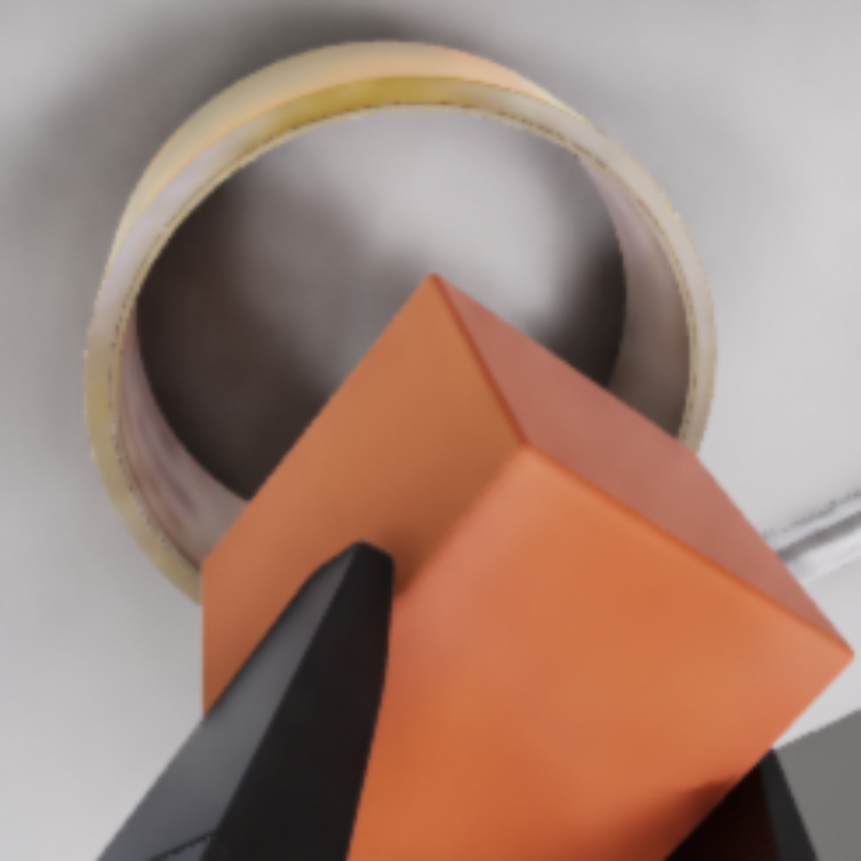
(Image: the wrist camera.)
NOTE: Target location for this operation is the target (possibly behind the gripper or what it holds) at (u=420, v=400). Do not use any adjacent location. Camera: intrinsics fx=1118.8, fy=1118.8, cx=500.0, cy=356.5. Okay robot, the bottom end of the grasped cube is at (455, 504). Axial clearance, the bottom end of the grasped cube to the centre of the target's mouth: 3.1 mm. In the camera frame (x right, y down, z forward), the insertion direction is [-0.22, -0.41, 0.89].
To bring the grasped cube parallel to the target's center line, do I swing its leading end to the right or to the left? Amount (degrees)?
Right, 1 deg
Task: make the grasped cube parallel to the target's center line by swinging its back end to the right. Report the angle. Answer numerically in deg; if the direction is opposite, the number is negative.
-1
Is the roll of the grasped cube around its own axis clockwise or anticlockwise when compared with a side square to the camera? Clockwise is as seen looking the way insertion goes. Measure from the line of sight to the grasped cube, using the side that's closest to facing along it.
Anticlockwise
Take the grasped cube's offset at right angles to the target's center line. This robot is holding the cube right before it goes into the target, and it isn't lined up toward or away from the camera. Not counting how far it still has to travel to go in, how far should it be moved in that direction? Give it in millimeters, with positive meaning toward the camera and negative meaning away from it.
+16.1 mm
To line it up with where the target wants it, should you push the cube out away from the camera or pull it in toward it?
Pull in
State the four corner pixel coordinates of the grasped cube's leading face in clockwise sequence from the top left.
(430, 267), (694, 450), (476, 700), (198, 563)
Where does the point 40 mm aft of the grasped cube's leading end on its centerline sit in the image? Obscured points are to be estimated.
(528, 693)
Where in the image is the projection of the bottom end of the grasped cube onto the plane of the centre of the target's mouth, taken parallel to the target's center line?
(451, 493)
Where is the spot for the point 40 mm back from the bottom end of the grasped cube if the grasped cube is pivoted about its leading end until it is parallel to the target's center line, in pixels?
(521, 695)
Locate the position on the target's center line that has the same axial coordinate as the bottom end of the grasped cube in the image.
(424, 410)
